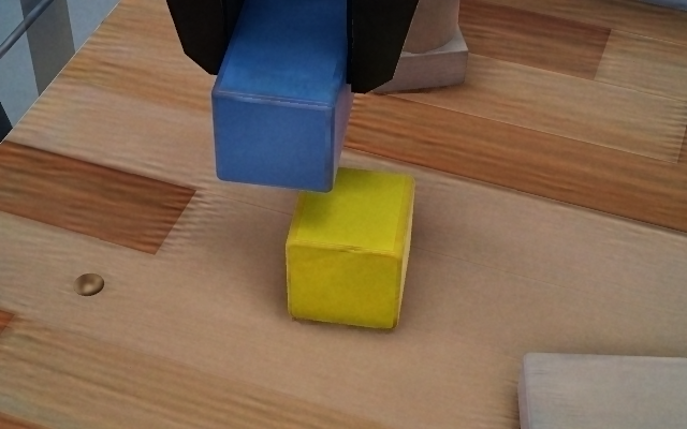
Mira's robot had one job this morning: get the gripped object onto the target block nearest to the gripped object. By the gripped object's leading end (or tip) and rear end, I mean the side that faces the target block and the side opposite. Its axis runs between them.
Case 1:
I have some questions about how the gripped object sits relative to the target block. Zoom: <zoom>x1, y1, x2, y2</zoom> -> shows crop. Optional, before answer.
<zoom>90, 0, 450, 360</zoom>
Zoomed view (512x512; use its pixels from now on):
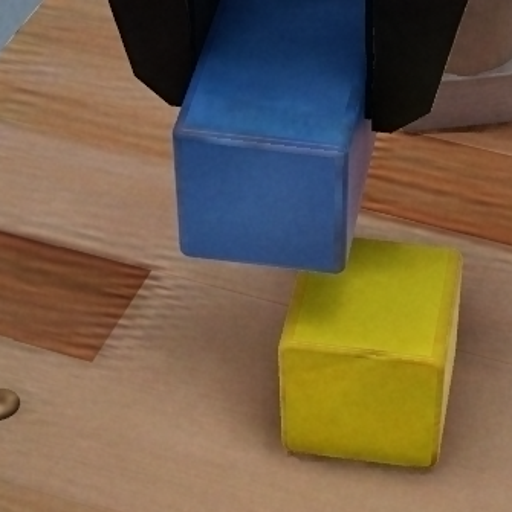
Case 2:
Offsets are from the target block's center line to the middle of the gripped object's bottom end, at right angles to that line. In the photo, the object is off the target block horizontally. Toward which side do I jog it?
The right side
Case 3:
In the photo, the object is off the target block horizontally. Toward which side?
The left side
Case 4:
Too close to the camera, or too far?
Too far.
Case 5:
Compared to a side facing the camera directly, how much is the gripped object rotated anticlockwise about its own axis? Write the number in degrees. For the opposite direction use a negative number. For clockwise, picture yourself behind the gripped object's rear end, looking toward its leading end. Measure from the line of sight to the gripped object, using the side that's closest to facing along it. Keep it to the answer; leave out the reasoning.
-11
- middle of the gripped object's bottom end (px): (292, 158)
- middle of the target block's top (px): (373, 293)
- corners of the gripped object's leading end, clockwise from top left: (246, 53), (393, 69), (344, 279), (177, 259)
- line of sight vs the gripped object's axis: 50°
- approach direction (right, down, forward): [-0.01, 0.71, 0.71]
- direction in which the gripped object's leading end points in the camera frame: [-0.02, 0.71, 0.70]
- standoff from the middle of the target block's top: 12.1 mm
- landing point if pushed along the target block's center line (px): (292, 207)
